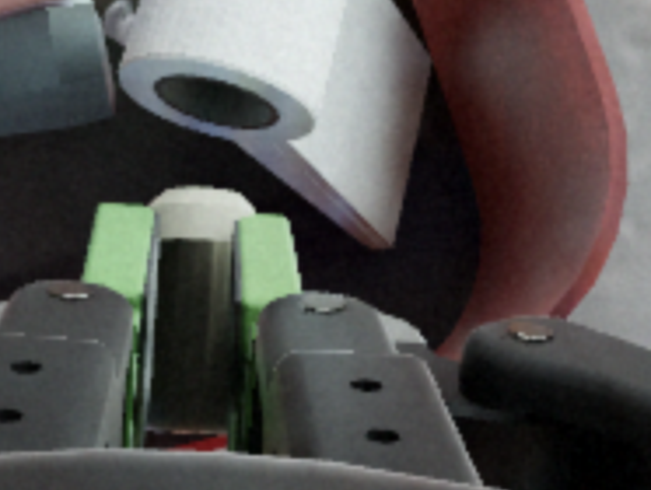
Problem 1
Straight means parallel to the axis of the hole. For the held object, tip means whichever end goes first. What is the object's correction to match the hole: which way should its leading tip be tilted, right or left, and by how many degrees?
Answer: Right, 12.1 degrees

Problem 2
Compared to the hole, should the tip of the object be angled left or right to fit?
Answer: Right.

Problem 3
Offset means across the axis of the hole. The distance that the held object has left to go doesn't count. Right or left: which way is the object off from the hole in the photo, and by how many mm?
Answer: Right, 1.5 mm

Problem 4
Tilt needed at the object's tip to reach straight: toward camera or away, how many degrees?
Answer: Away, 5.0°

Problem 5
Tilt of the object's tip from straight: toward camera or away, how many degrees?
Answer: Toward, 5.0°

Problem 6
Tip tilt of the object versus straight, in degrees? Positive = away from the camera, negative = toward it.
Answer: -5.0°
